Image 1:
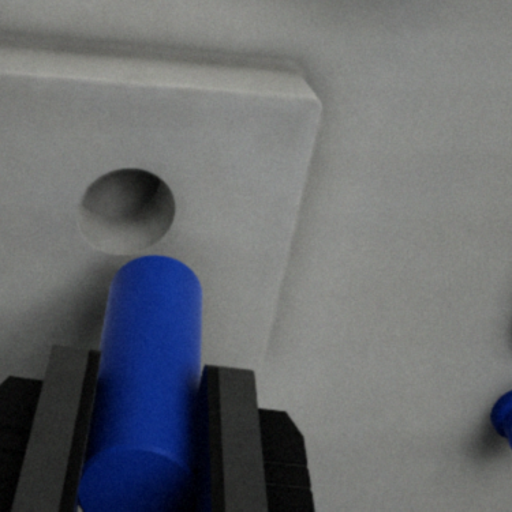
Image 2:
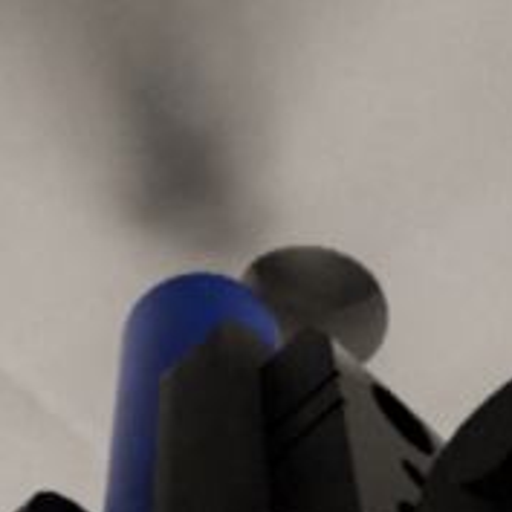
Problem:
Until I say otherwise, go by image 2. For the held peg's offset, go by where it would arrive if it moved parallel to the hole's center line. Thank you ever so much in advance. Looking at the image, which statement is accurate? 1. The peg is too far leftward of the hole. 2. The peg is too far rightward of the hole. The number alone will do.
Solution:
1
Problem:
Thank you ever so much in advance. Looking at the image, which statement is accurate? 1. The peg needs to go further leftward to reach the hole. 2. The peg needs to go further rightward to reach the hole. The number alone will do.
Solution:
2
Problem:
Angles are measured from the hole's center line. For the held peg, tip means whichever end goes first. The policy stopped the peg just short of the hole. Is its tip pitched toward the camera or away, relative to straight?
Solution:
Its tip is pitched away from the camera.
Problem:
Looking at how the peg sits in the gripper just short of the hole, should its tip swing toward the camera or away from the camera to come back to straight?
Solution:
Its tip should swing 10° toward the camera.
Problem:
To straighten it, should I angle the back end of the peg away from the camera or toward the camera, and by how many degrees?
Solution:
Away from the camera, 10 degrees
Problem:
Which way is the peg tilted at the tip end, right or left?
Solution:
Left
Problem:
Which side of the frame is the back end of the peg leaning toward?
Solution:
Right
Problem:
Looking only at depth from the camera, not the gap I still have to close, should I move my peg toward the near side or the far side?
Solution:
Toward the far side.
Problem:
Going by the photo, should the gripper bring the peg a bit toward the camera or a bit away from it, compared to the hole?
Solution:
A bit away from the camera, 1.3 mm.
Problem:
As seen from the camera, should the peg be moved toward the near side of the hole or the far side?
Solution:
far
